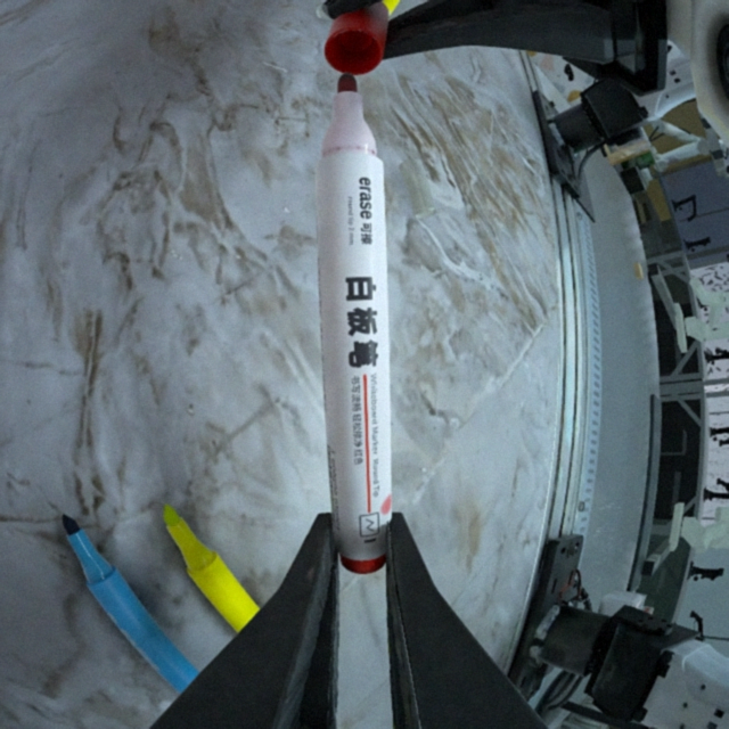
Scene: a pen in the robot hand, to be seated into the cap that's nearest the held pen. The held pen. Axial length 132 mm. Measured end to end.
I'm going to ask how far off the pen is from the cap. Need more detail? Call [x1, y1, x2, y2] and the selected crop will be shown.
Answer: [250, 0, 440, 190]
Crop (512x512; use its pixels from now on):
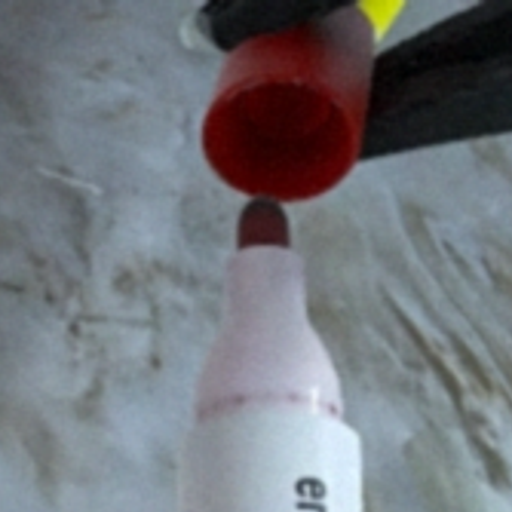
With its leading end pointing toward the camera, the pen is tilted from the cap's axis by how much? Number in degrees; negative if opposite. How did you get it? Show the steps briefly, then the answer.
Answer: If it were straight, the pen would be seen about 27° from end-on
It's seen about 55° from end-on
Its rear end leans 55 - 27 = 28° away from the camera, so its leading end points toward the camera
Final answer: 28
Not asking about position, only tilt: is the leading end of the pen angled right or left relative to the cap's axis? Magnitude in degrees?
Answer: left, 10°
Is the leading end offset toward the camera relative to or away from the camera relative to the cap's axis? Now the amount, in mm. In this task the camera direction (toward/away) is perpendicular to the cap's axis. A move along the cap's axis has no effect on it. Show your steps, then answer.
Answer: Leading end at (262, 197), cap at (280, 140)
Gap along the axis ≈ 9.2 mm
Pushed straight in, it lands at (271, 160)
Its miss has a component of 21.7 px away from the camera
Scale that way ≈ 8.31 px/mm
Offset = 21.7 / 8.31 = 2.6 mm
Final answer: away, 2.6 mm
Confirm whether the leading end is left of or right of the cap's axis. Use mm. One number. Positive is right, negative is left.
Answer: -0.4
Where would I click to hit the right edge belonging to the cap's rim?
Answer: (348, 153)
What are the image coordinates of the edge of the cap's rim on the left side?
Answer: (212, 129)
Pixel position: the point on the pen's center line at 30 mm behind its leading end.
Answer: (269, 479)
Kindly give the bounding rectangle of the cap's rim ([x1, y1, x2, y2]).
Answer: [211, 82, 350, 194]
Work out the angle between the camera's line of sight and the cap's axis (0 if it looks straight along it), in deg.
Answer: 24°
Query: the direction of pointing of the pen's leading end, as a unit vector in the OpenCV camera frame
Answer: [-0.03, -0.98, -0.20]
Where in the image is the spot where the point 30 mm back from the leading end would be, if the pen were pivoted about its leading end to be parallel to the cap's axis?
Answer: (224, 376)
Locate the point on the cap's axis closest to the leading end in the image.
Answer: (272, 176)
